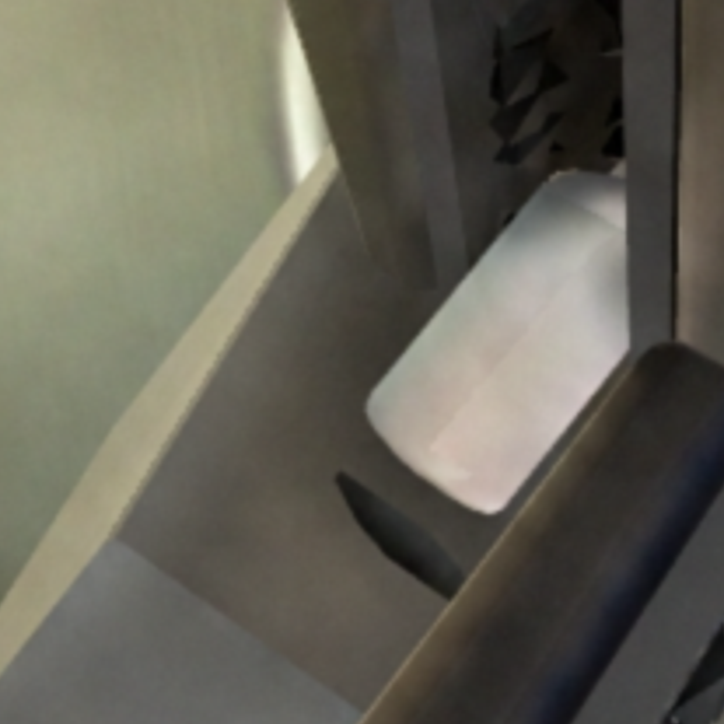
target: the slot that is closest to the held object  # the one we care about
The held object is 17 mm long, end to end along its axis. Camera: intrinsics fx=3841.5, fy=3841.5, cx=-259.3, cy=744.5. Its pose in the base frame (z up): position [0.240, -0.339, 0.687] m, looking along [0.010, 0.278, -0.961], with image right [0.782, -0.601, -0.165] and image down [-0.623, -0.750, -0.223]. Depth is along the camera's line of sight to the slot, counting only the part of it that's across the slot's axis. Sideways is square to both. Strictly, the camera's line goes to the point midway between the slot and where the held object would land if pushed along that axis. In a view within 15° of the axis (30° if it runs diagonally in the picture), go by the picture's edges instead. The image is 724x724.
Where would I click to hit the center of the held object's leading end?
(419, 470)
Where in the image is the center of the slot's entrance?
(407, 544)
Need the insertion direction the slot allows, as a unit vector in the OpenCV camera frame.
[-0.42, 0.58, 0.69]
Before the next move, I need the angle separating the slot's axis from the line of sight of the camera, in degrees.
55°
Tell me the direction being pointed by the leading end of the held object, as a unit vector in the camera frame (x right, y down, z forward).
[-0.41, 0.60, 0.69]
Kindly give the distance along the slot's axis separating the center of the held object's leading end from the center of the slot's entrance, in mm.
3.7 mm
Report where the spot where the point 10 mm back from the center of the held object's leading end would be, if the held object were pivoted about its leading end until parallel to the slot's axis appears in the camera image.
(558, 309)
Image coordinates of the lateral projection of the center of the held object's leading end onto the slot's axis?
(456, 489)
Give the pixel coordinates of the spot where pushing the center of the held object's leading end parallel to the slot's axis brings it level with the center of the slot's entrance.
(371, 527)
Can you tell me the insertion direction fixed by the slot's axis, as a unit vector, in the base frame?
[-0.69, 0.01, -0.73]
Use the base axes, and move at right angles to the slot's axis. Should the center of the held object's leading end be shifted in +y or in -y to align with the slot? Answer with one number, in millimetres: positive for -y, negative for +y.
1.4
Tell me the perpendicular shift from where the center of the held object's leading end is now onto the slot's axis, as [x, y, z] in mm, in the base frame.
[0.8, -1.4, -0.8]
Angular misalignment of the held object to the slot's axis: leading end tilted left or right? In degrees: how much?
Right, 1°
